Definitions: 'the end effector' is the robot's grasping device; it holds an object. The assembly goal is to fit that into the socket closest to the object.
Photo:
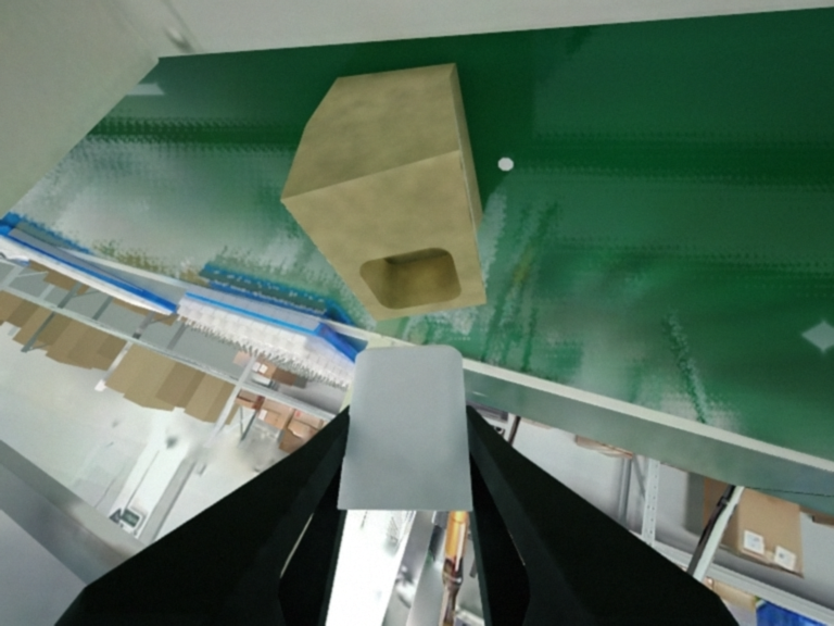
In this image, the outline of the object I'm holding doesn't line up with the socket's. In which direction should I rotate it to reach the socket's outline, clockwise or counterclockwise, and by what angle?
Counterclockwise, 9°.
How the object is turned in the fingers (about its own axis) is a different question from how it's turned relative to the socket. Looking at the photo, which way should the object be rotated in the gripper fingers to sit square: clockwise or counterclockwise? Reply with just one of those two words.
clockwise
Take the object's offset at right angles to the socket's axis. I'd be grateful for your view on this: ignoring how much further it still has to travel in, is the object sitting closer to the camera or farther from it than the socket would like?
farther
